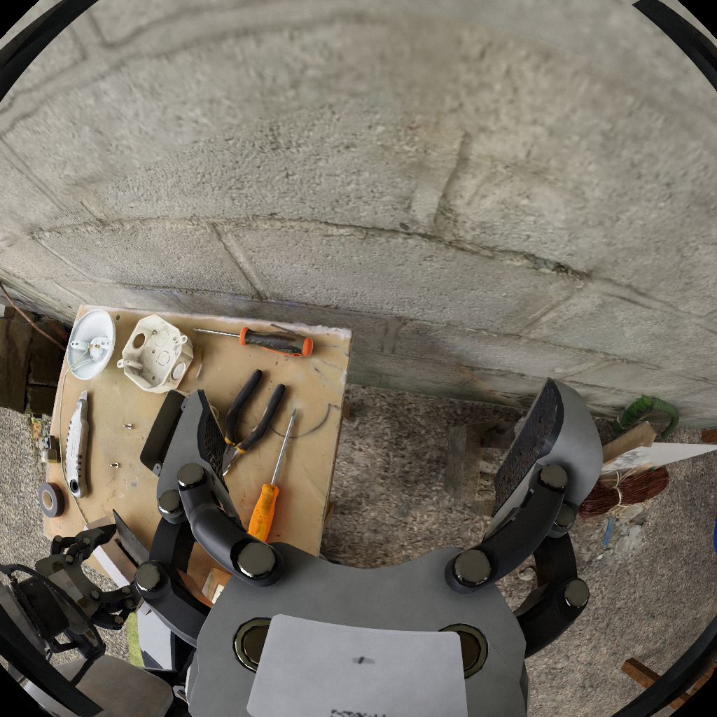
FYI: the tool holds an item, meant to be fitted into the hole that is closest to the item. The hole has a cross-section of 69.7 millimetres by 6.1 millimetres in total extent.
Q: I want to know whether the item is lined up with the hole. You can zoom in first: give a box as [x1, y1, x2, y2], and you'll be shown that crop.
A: [110, 480, 230, 600]
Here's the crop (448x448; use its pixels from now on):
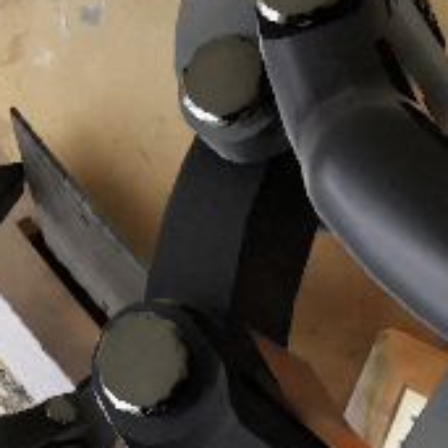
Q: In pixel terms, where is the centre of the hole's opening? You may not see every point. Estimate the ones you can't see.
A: [95, 310]
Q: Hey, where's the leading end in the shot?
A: [110, 314]
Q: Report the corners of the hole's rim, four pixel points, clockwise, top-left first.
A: [26, 236], [38, 230], [169, 384], [158, 392]
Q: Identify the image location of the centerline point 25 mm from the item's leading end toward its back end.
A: [105, 293]
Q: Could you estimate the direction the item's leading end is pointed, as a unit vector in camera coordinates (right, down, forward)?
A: [-0.46, 0.75, 0.47]
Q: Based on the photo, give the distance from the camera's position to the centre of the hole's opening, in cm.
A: 47.7 cm
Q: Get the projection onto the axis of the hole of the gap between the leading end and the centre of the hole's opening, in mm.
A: 9
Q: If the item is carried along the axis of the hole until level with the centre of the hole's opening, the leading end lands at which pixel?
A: [104, 325]
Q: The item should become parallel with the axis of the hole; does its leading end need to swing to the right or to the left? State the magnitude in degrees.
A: 10.4 deg left
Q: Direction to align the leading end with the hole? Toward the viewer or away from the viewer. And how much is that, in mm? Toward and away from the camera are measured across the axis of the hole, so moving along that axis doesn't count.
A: 3 mm away
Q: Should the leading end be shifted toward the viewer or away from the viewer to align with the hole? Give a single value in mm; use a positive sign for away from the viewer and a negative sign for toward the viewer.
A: 3
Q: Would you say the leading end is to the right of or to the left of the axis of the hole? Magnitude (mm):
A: 5 mm right
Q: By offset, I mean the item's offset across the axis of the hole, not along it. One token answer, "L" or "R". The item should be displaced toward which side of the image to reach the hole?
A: L
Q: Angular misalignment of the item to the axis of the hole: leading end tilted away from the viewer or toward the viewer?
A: away
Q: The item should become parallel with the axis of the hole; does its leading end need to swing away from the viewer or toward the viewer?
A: toward
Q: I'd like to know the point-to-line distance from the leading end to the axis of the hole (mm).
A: 6
